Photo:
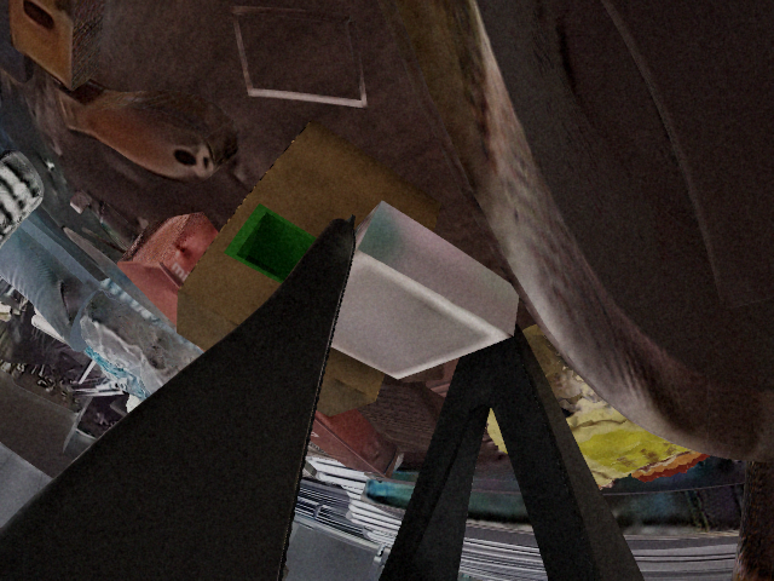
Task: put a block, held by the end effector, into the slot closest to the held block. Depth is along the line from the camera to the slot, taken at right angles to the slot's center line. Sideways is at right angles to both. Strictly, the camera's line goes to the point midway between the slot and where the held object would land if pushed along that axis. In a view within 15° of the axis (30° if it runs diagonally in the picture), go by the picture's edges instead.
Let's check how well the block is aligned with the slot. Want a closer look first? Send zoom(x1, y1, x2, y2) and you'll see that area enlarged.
zoom(170, 150, 510, 490)
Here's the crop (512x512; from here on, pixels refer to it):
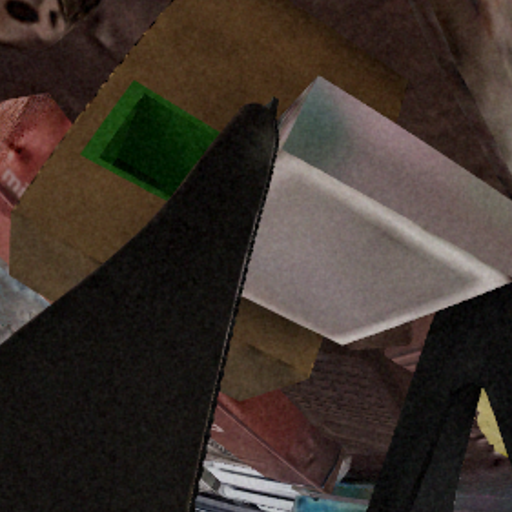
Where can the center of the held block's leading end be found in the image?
(273, 276)
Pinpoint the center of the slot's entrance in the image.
(207, 175)
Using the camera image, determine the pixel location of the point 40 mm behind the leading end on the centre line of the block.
(403, 191)
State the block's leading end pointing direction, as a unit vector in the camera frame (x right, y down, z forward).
[-0.49, 0.36, 0.79]
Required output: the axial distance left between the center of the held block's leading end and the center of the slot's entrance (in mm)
0.0 mm
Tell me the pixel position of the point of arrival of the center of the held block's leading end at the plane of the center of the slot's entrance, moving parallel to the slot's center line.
(273, 276)
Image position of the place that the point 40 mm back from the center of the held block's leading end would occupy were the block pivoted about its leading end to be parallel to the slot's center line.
(398, 182)
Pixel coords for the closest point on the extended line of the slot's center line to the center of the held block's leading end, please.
(207, 175)
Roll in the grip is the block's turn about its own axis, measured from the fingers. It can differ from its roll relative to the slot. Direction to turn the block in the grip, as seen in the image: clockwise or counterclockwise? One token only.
counterclockwise
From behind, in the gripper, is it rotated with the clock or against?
with
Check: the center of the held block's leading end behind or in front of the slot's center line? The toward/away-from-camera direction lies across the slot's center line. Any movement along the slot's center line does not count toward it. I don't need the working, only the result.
In front
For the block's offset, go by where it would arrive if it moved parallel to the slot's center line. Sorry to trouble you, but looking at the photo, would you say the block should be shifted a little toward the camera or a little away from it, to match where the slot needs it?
away
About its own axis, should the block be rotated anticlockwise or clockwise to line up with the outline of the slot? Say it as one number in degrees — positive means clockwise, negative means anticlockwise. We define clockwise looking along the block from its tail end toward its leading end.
-1
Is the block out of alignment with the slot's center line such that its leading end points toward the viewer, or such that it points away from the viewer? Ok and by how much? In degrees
Away, 1°
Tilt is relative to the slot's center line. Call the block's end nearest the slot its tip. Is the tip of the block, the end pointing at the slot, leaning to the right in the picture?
No
